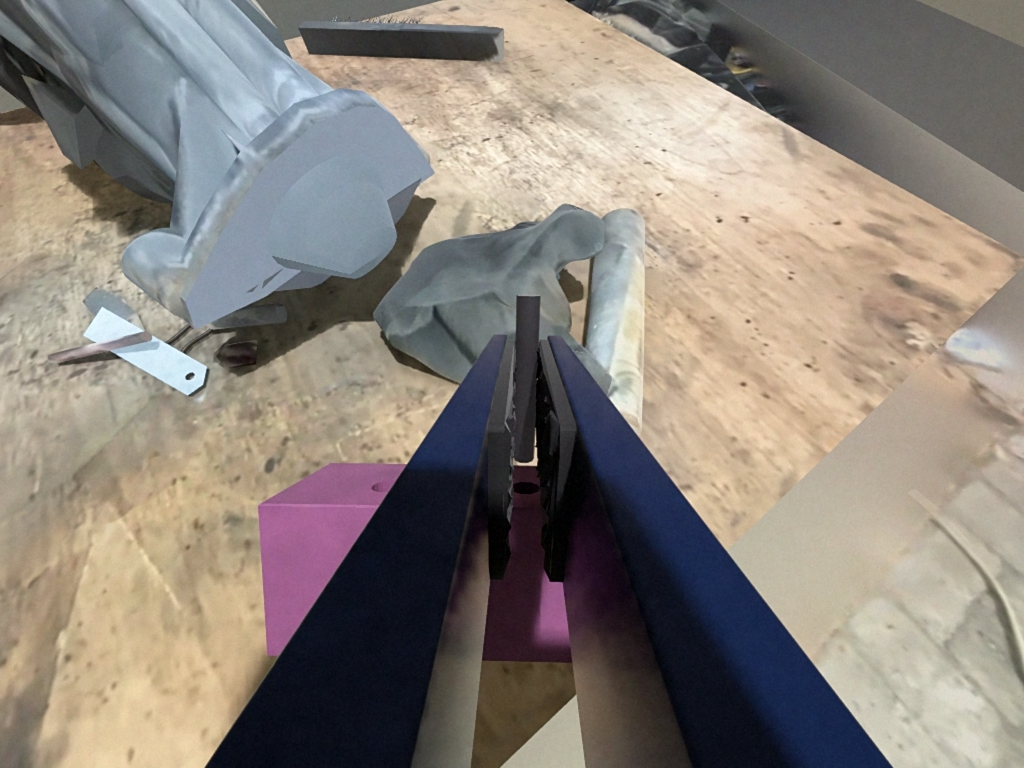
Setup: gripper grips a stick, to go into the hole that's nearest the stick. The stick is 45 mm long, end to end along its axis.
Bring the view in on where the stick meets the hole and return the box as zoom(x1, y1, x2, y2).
zoom(440, 360, 620, 540)
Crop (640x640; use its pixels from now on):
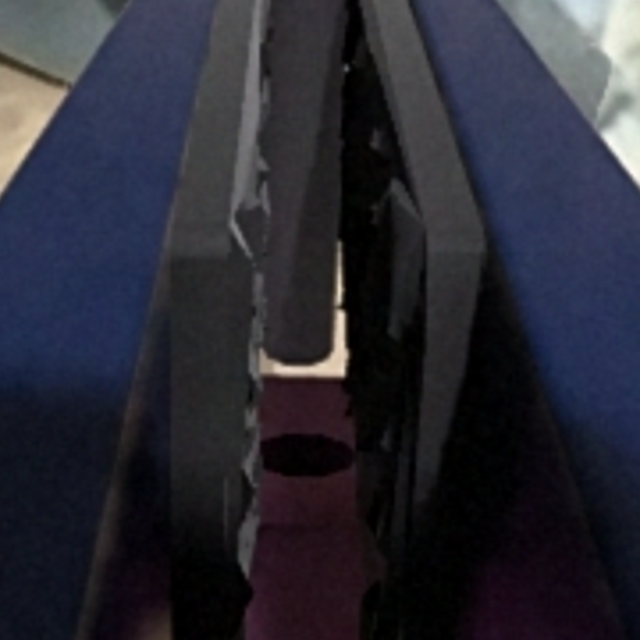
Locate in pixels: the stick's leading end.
(297, 347)
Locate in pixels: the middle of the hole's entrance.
(302, 454)
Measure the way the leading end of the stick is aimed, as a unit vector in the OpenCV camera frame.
[-0.01, 0.95, 0.31]
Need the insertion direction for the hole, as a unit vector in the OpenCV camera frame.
[-0.01, 1.00, 0.09]
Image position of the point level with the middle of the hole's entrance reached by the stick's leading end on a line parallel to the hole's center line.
(296, 474)
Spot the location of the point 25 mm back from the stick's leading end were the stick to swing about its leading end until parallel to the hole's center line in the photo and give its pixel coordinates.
(301, 37)
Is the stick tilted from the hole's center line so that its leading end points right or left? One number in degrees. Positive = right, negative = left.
-1
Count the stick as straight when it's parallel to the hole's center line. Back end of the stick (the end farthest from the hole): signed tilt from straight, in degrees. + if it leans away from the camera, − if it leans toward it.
-13°
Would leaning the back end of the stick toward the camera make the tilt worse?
Yes
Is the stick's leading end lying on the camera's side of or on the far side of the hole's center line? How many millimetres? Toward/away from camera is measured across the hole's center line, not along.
camera's side, 4.1 mm
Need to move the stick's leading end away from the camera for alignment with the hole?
yes
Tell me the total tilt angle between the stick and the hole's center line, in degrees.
13°
